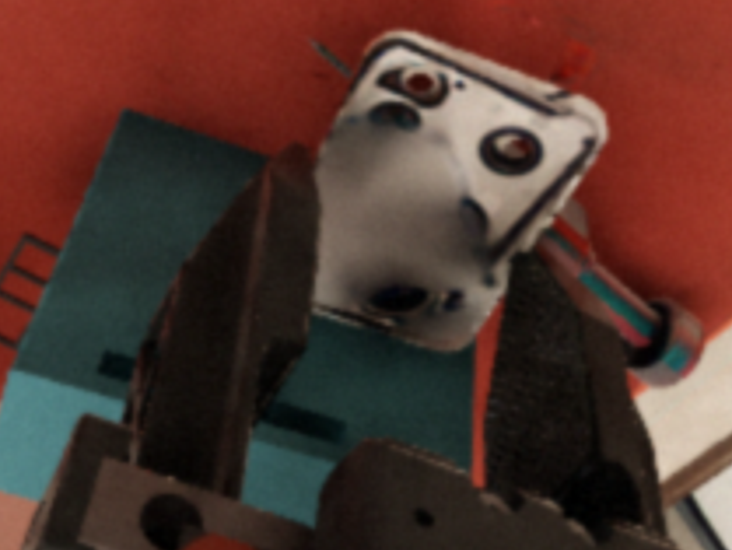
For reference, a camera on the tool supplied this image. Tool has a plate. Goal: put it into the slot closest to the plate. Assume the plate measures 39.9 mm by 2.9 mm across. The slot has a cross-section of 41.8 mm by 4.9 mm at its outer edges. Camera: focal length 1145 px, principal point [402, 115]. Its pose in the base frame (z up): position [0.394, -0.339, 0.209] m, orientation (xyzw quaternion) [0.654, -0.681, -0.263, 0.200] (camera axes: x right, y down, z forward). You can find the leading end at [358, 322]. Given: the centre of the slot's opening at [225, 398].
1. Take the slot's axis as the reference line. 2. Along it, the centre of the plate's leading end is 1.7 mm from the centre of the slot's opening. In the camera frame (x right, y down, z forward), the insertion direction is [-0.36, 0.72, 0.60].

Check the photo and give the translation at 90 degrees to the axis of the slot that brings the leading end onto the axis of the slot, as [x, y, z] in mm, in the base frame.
[8.4, 18.2, 22.6]
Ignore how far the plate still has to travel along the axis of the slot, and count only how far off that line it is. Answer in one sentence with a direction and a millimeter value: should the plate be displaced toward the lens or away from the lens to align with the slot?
It should be displaced 26.6 mm toward the lens.
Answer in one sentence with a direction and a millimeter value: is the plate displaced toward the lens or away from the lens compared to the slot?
It is displaced 26.6 mm away from the lens.
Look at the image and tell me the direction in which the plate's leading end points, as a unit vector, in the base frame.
[-0.90, 0.43, -0.03]
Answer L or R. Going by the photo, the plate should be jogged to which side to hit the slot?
L
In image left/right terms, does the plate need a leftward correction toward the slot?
Yes
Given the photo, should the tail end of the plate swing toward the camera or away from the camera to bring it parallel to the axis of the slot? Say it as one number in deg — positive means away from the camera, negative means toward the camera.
+1
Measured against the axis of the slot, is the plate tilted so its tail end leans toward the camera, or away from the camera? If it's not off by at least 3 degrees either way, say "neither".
neither
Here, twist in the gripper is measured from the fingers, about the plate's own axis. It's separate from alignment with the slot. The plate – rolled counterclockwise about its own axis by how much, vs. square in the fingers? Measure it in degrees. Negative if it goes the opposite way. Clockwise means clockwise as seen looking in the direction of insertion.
0
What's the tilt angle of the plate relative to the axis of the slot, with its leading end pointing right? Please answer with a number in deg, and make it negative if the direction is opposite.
-1
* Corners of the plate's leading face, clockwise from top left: [265, 287], [450, 344], [449, 356], [262, 299]
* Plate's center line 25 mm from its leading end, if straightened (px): [408, 231]
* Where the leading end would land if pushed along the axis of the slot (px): [355, 327]
